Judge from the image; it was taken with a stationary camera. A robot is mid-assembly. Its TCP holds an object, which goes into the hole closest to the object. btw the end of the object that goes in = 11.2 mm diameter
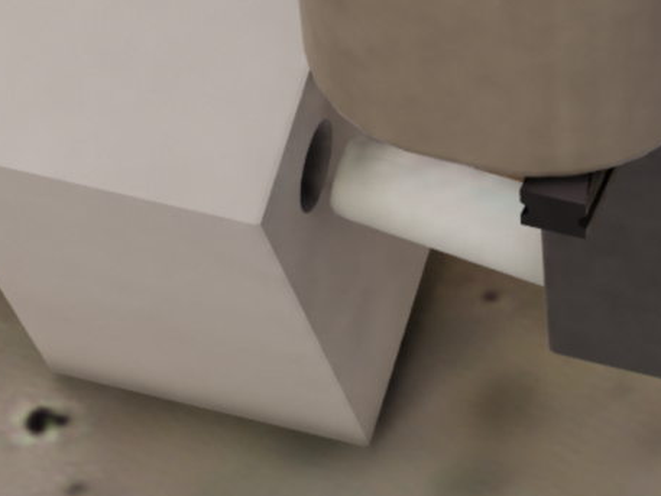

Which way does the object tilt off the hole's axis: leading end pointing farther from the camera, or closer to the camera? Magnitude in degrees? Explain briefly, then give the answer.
Leading end at (339, 172)
20 mm back along its center line: (495, 220)
If it were straight, that would be at (496, 208)
The difference has a component of 3.1 px farther from the camera
At about 1.85 px/mm, that's 3.1 / 1.85 = 1.7 mm
Its tail end leans asin(1.7 / 20) = 5° that way, so its leading end points closer to the camera
=> 5° closer
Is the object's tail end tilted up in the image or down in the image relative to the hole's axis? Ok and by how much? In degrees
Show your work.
Leading end at (339, 172)
20 mm back along its center line: (495, 220)
If it were straight, that would be at (496, 208)
The difference has a component of 12.5 px down in the image
At about 8.26 px/mm, that's 12.5 / 8.26 = 1.5 mm
Its tail end leans asin(1.5 / 20) = 4° that way, so its leading end points up in the image
=> 4° down
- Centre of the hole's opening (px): (316, 166)
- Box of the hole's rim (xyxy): [300, 117, 332, 213]
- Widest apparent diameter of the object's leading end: 81 px
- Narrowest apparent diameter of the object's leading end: 14 px
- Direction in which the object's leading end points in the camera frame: [-0.94, -0.29, 0.19]
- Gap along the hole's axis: 2.7 mm
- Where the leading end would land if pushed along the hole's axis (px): (319, 168)
